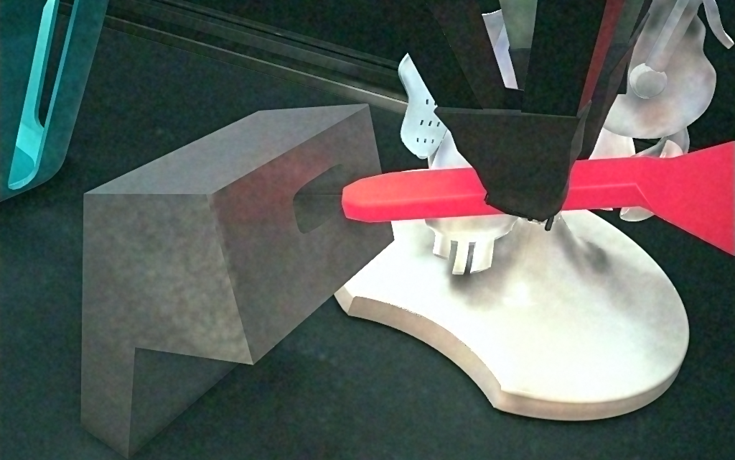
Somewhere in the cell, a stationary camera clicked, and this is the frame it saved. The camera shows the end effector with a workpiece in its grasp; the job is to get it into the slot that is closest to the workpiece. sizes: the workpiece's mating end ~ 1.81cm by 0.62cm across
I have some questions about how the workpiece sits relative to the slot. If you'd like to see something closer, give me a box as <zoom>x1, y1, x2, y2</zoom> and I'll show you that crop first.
<zoom>230, 60, 540, 370</zoom>
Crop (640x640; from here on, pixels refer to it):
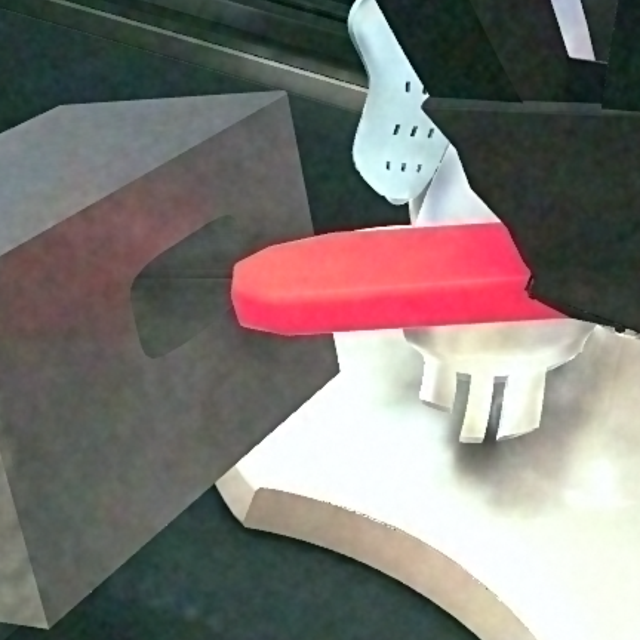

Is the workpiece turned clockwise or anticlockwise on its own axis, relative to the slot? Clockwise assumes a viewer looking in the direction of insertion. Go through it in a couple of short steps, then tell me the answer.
Across its leading end, its midline runs from (238, 260) to (252, 307)
Matched to the slot, that would run from (240, 259) to (251, 307)
So it's rolled about 5° anticlockwise
Answer: anticlockwise

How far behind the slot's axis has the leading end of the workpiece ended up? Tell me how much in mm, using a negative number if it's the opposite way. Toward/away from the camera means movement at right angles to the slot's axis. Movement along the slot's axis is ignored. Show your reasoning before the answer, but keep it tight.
Leading end at (245, 284), slot at (192, 285)
Gap along the axis ≈ 2.2 mm
Pushed straight in, it lands at (230, 283)
Its miss has a component of 37.3 px away from the viewer
Scale that way ≈ 4.88 px/mm
Offset = 37.3 / 4.88 = 7.6 mm
Answer: +7.6

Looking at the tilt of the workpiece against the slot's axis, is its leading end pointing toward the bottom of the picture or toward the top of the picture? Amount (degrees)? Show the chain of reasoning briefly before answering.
Leading end at (245, 284)
30 mm back along its center line: (480, 278)
If it were straight, that would be at (481, 285)
The difference has a component of 7.3 px toward the top of the picture
At about 9.37 px/mm, that's 7.3 / 9.37 = 0.8 mm
Its back end leans asin(0.8 / 30) = 2° that way, so its leading end points toward the bottom of the picture
Answer: down, 2°
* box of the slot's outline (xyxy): [131, 214, 247, 358]
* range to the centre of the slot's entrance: 18.6 cm
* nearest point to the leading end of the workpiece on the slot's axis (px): (208, 285)
